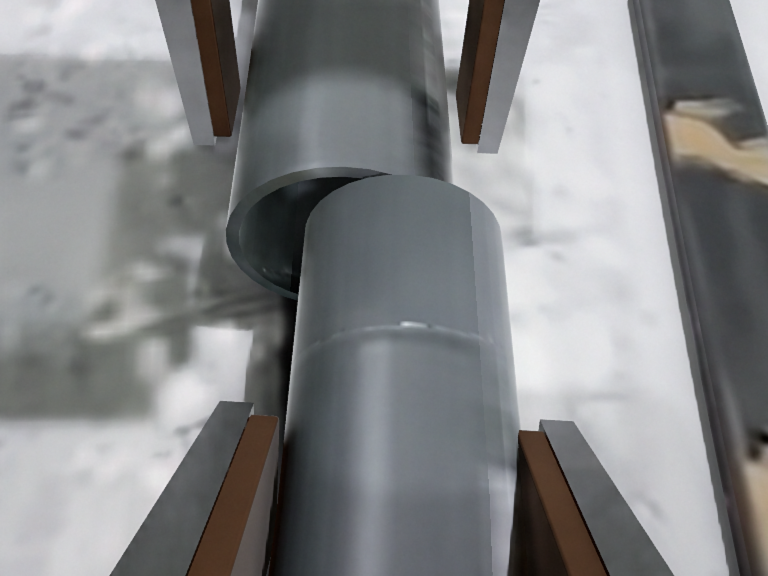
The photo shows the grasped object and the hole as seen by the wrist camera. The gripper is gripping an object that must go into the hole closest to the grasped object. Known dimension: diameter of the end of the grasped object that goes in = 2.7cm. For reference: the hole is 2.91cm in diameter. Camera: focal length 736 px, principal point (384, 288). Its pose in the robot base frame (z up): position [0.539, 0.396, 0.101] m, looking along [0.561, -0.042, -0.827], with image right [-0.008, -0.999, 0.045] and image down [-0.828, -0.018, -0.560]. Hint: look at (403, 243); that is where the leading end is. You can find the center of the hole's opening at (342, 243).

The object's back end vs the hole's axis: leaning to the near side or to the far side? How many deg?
near side, 2.1°
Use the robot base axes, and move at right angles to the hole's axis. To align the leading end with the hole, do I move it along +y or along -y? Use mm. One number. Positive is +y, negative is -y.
8.3
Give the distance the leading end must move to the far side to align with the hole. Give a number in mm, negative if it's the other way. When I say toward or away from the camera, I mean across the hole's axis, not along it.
3.8
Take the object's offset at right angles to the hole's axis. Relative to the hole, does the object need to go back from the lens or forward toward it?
Back from the lens, 3.8 mm.
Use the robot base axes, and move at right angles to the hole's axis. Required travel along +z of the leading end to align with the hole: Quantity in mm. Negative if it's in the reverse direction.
-4.1
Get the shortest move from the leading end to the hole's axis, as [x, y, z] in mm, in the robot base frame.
[0.1, 8.3, -4.1]
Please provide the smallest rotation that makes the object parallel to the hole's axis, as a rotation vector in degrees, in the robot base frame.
[0, -2, 3]
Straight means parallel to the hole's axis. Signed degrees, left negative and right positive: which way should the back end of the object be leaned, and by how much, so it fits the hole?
+3.1°
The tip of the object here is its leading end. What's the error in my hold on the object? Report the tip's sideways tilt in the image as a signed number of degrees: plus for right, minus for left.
3.1°
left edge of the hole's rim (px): (239, 243)
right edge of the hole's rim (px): (445, 243)
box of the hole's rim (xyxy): [240, 174, 445, 297]
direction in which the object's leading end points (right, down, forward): [0.05, -0.82, 0.58]
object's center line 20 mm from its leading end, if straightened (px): (406, 375)
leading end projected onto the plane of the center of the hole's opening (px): (402, 227)
